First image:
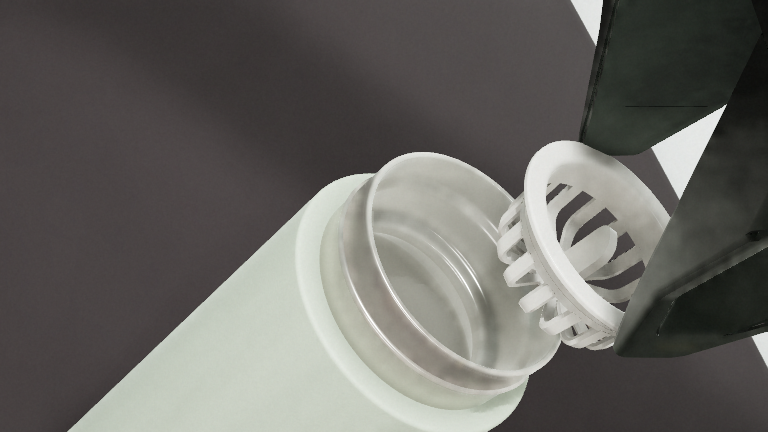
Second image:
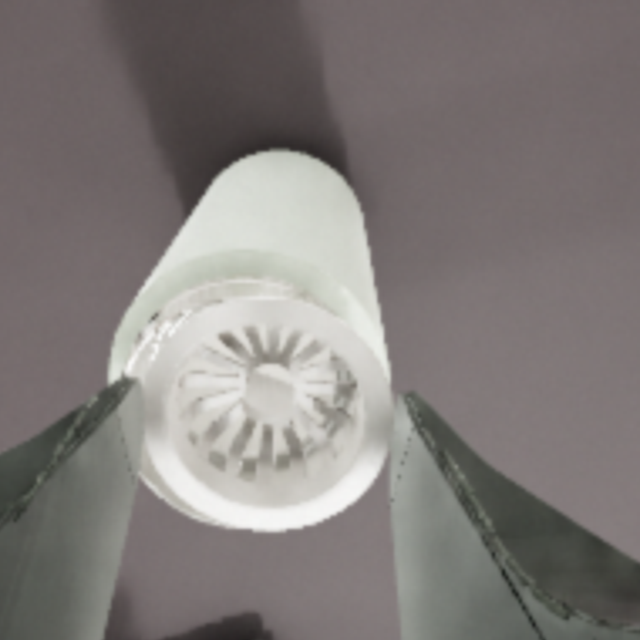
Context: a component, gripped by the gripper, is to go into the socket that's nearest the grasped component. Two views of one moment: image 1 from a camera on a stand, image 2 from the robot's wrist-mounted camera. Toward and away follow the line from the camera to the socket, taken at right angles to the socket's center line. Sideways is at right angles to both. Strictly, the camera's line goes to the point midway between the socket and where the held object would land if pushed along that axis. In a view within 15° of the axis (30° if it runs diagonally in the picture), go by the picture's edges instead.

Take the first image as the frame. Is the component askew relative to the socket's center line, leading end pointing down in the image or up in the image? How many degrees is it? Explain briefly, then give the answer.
Leading end at (553, 279)
10 mm back along its center line: (589, 254)
If it were straight, that would be at (589, 254)
The difference has a component of 0.1 px up in the image
At about 5.36 px/mm, that's 0.1 / 5.36 = 0.0 mm
Its back end leans asin(0.0 / 10) = 0° that way
So: 0°

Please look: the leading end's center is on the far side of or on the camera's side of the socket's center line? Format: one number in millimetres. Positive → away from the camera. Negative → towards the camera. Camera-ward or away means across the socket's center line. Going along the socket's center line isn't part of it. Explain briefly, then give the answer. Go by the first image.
The first image: leading end at (553, 279), socket at (471, 258)
The second image: leading end at (271, 381), socket at (241, 418)
Let g be the gap along the axis, d the offset away from the first image's camera, and s the offset downward in the first image
s ≈ 12.6 mm
In the first image it looks 10.1 mm out along the axis: 0.79 g + 0.61 d - 0.02 s = 10.1
In the second image it looks -7.8 mm out along the axis: 0.42 g - 0.57 d - 0.71 s = -7.8
Solving: g = 9.3 mm, d = 4.9 mm
So: 4.9
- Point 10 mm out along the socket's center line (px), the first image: (504, 233)
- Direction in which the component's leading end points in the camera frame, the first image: [-0.58, 0.50, 0.64]
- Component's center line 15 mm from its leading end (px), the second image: (266, 415)
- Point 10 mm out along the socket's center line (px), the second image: (236, 440)
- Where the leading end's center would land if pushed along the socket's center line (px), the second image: (274, 363)
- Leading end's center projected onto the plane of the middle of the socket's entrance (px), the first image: (521, 301)
